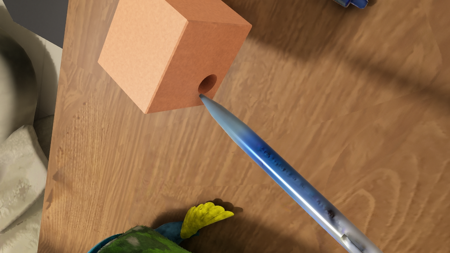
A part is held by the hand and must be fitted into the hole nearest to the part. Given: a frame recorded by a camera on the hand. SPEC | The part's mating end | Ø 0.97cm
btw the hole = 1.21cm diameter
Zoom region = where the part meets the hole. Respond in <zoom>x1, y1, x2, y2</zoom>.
<zoom>150, 50, 250, 150</zoom>
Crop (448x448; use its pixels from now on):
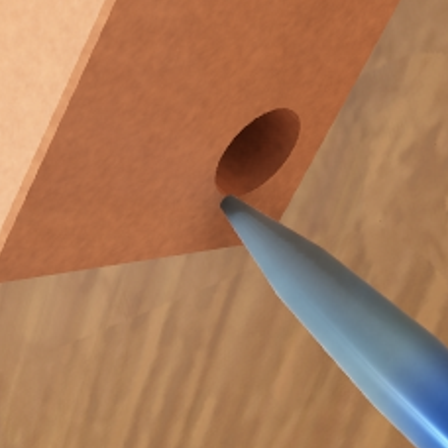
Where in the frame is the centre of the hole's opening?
[258, 153]
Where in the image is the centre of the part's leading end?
[226, 201]
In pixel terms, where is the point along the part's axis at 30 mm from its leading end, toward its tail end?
[407, 374]
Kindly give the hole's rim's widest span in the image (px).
111 px
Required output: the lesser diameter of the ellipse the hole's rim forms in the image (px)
54 px
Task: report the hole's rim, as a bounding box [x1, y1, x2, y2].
[214, 108, 300, 197]
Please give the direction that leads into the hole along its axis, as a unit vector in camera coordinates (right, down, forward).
[-0.65, -0.64, 0.40]
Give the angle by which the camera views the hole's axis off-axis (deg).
61°
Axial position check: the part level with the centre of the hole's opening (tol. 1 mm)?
Yes
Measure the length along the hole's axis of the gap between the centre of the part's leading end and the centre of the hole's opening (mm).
0 mm
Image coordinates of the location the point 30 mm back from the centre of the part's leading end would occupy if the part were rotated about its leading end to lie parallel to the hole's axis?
[407, 378]
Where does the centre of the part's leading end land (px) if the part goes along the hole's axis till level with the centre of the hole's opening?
[224, 199]
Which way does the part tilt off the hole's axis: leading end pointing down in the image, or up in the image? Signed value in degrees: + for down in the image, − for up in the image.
1
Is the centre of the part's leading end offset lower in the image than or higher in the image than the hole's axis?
Lower
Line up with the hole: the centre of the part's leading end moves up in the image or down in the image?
Up
